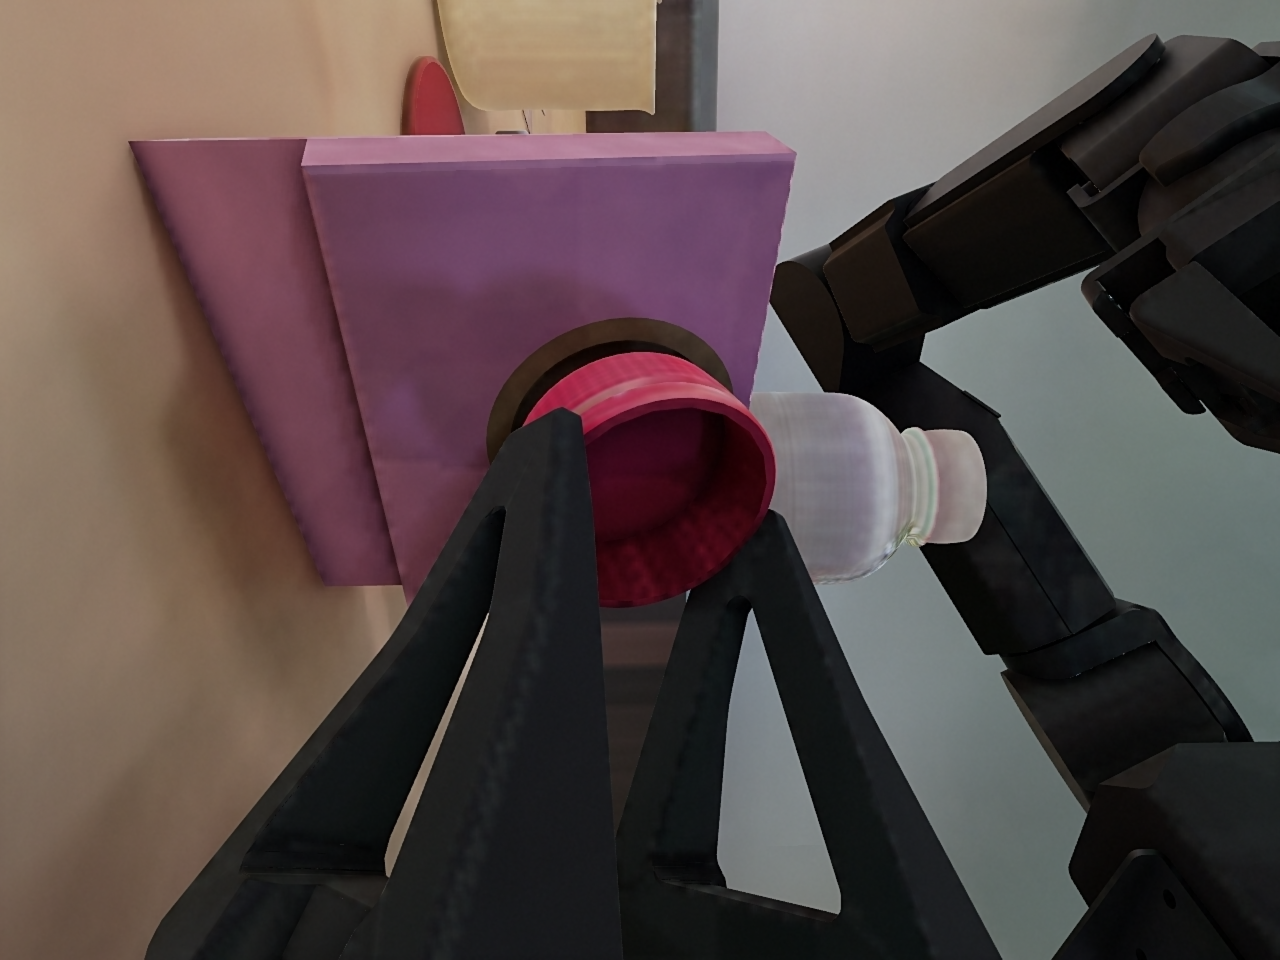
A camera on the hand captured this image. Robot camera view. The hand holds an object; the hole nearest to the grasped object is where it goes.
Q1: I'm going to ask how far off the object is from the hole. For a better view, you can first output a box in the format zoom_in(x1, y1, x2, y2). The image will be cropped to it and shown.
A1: zoom_in(300, 80, 860, 640)
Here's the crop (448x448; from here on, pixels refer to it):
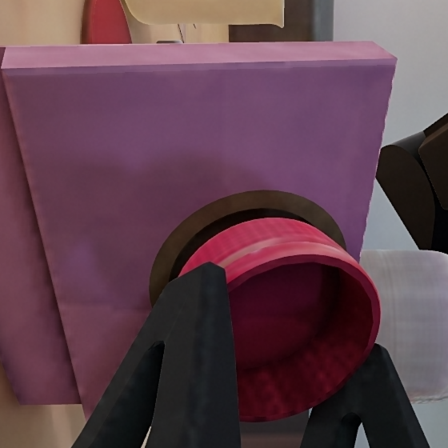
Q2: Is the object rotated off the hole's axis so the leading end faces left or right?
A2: left
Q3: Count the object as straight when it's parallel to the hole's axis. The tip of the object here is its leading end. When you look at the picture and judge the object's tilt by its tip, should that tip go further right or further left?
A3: The tip should go further right.
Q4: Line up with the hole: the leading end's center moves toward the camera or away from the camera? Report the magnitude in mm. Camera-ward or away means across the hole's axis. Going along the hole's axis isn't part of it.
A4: away, 10.4 mm
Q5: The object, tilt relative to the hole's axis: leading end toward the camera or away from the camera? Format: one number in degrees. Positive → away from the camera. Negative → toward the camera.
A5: 2.1
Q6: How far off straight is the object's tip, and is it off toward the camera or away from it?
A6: 2.1°, away from the camera
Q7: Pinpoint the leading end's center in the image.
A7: (257, 296)
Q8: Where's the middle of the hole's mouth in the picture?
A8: (252, 282)
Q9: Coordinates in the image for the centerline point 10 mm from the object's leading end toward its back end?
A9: (272, 323)
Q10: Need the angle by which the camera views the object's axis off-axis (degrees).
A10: 39.0 degrees
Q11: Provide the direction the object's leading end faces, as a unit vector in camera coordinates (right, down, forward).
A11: [-0.33, -0.58, 0.75]
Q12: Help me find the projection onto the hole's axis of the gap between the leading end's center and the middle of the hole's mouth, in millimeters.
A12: 18.0 mm
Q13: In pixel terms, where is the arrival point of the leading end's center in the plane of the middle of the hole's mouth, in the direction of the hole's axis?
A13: (238, 252)
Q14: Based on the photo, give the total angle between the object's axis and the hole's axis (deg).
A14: 4.9 degrees
